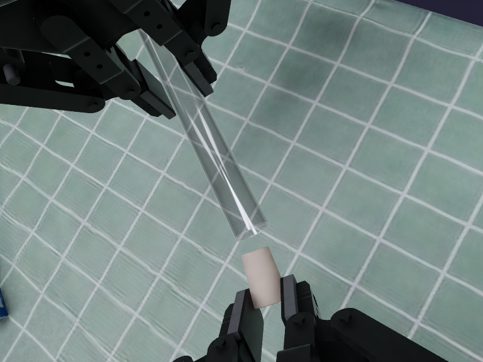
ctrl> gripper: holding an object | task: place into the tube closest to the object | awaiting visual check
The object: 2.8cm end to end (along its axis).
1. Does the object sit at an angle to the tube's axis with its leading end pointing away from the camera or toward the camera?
toward
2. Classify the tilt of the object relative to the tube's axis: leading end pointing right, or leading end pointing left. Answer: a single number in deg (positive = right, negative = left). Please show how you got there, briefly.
Leading end at (254, 250)
20 mm back along its center line: (266, 287)
If it were straight, that would be at (271, 285)
The difference has a component of 5.3 px left
At about 1.93 px/mm, that's 5.3 / 1.93 = 2.7 mm
Its rear end leans asin(2.7 / 20) = 8° that way, so its leading end points right
=> +8
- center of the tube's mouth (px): (253, 233)
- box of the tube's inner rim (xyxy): [238, 224, 268, 240]
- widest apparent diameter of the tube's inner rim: 33 px
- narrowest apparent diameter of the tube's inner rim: 7 px
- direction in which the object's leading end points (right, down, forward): [-0.31, -0.93, 0.21]
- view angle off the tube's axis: 79°
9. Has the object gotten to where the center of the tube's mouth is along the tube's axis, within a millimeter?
no
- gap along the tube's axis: 7.3 mm
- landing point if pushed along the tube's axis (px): (248, 238)
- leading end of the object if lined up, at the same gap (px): (259, 245)
